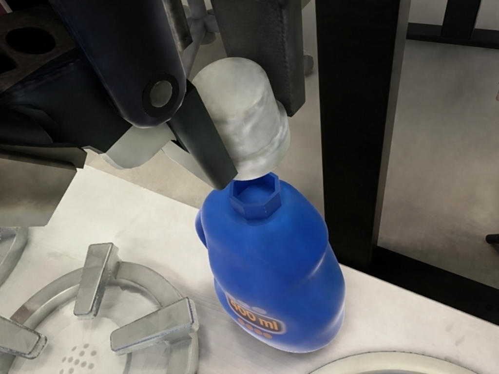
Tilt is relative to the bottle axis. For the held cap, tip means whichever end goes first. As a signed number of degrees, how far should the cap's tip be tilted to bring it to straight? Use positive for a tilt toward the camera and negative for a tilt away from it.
+14°

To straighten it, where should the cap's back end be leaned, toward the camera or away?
It should be leaned away from the camera.

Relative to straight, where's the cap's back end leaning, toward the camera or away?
It's leaning toward the camera.

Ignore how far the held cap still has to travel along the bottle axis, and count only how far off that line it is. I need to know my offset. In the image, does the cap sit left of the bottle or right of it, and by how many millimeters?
Right of it, 1 mm

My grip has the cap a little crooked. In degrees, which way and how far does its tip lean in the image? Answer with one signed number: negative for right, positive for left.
-4°

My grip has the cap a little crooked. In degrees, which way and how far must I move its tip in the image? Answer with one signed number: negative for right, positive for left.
4°

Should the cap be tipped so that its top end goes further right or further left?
right

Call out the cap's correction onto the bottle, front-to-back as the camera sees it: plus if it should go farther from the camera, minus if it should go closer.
+12 mm
